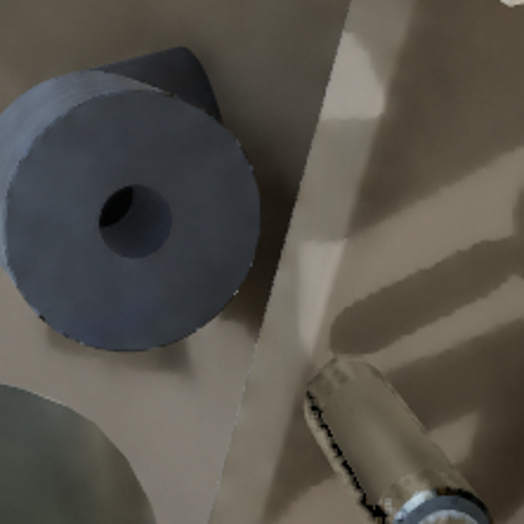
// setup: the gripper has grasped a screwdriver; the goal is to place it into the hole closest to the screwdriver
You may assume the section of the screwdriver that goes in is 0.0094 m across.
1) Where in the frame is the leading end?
x=324, y=368
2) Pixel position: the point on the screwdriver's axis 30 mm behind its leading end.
x=393, y=471
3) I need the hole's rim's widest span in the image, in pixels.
75 px
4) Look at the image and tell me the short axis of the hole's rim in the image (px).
71 px
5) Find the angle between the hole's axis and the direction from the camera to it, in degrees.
15°
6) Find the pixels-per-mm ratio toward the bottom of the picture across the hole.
5.8
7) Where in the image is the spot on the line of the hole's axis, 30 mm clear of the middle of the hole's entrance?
x=177, y=254
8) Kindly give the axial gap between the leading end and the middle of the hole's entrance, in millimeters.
100 mm
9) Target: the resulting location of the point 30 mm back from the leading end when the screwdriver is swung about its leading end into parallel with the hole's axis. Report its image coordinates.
x=428, y=449
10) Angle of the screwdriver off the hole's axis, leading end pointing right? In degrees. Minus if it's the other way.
6
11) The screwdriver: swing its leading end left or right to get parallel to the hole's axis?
left
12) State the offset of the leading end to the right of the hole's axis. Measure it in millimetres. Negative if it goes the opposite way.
0
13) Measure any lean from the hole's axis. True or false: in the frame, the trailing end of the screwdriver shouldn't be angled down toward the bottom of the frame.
True
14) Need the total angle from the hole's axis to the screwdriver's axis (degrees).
7°
